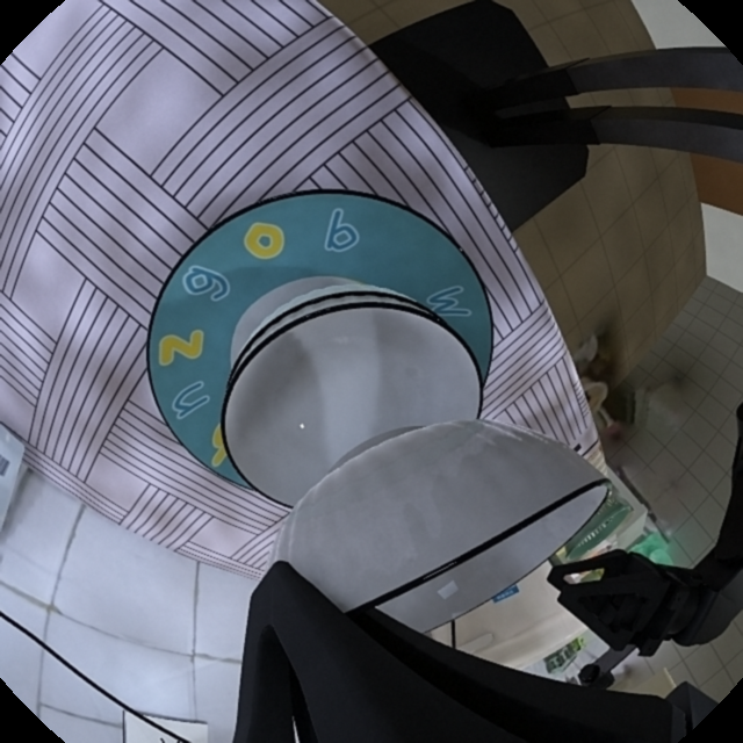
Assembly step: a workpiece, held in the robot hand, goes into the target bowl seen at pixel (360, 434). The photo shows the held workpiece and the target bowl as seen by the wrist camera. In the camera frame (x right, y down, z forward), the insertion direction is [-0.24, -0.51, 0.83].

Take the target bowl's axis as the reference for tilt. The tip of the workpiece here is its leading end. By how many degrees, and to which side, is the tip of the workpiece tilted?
6° to the left

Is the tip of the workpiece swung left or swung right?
It's swung left.

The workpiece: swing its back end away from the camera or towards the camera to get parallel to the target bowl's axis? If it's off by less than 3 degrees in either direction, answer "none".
towards

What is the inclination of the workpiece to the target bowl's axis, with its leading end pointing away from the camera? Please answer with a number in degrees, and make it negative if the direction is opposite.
-7

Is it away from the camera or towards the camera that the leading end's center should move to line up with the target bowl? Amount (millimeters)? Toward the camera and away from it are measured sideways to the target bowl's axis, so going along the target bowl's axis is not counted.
5 mm towards
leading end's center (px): (388, 477)
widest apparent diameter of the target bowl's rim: 260 px
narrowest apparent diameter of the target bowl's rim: 198 px
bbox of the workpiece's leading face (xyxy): [320, 426, 450, 516]
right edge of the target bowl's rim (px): (480, 391)
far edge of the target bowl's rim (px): (386, 504)
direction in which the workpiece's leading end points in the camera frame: [-0.36, -0.56, 0.75]
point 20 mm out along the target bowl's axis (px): (371, 468)
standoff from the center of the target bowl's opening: 23 mm
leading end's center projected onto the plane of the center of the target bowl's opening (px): (374, 438)
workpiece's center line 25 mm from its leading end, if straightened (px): (408, 530)
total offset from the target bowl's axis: 7 mm
